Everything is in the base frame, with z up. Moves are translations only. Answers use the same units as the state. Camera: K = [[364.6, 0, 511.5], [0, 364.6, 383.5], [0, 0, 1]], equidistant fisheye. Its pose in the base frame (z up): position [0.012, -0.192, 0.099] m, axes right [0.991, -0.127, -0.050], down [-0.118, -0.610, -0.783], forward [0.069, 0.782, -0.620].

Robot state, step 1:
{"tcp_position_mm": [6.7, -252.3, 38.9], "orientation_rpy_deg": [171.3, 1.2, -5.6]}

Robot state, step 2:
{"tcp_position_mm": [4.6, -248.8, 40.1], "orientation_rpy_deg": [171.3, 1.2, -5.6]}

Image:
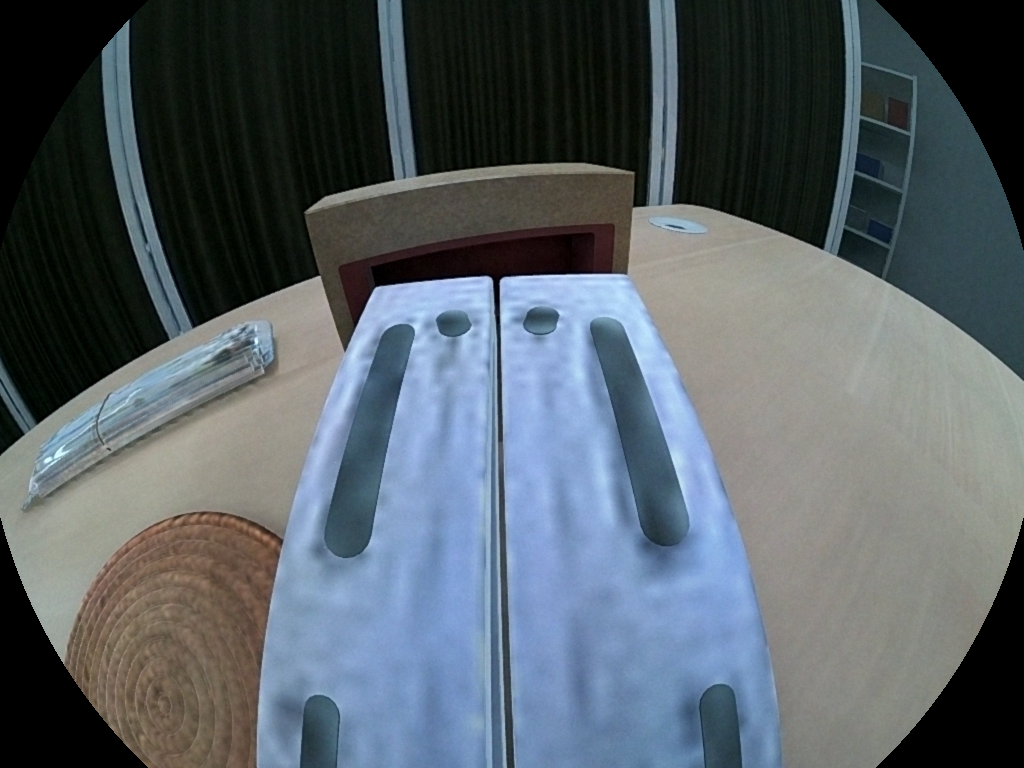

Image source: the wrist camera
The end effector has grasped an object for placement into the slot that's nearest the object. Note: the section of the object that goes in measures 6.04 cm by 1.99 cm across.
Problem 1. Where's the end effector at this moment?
[4.6, -248.8, 40.1]
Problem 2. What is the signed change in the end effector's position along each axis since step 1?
[-2.1, 3.5, 1.2]
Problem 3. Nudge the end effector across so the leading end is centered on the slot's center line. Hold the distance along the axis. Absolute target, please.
[4.5, -248.8, 43.2]
